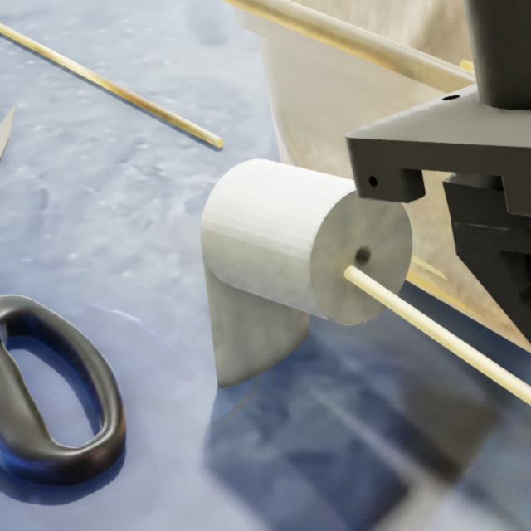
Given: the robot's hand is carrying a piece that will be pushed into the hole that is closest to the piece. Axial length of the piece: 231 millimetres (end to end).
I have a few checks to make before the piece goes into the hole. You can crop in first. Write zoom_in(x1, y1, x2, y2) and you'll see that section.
zoom_in(310, 190, 450, 330)
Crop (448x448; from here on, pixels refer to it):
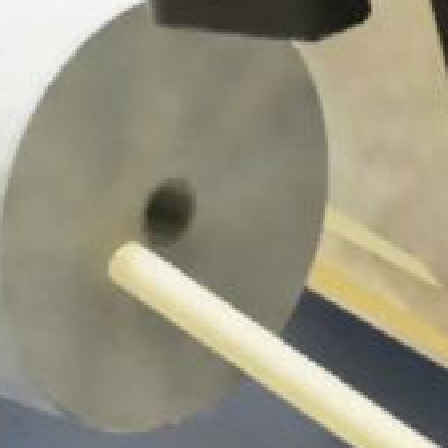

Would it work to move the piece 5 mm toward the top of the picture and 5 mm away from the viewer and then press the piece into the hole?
No. Tilt the piece's tail end 14° toward the top of the picture and 8° toward the viewer, pivoting on its leading end. Then make that move, and push it straight in.
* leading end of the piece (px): [124, 261]
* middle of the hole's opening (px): [168, 211]
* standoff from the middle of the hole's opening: 1 mm
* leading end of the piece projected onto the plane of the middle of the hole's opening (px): [114, 258]
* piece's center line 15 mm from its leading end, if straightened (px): [246, 298]
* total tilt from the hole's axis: 16°
